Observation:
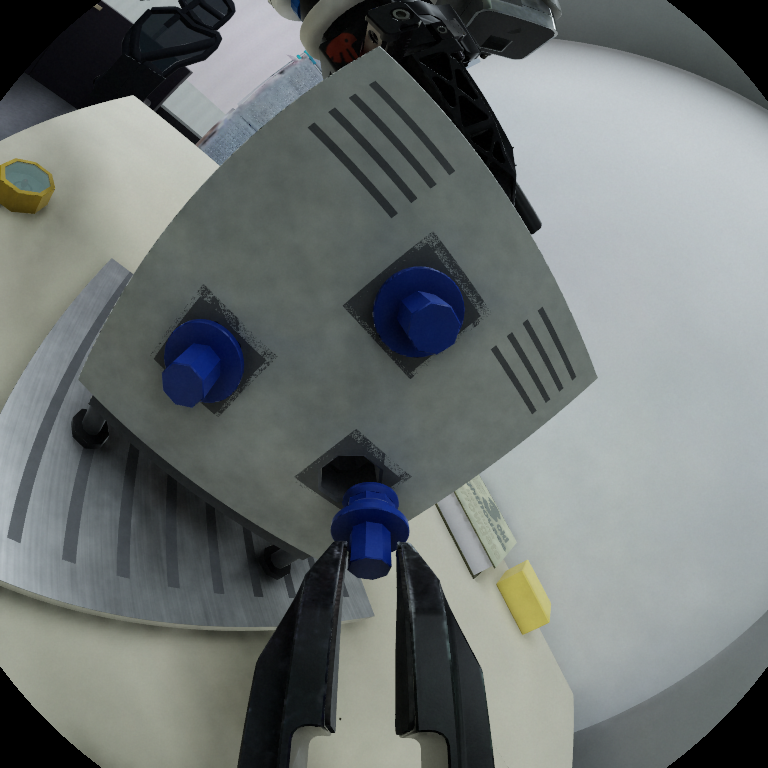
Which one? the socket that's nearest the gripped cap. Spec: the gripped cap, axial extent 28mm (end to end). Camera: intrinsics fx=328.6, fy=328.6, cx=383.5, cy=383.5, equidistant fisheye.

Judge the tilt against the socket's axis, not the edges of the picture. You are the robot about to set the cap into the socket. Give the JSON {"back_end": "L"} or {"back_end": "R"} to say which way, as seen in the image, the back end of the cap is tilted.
{"back_end": "L"}
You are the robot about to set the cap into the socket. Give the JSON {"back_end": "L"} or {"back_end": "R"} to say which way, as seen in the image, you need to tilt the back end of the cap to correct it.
{"back_end": "R"}
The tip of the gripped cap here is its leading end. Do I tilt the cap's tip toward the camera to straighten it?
Yes.
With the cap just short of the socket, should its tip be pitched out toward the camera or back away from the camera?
Out toward the camera
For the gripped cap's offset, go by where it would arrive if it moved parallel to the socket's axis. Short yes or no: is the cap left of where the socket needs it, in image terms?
No
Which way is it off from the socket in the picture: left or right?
Right
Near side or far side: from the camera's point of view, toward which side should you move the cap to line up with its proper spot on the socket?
Near side
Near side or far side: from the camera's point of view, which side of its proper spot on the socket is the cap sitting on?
Far side
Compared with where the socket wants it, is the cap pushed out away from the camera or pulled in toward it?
Pushed out
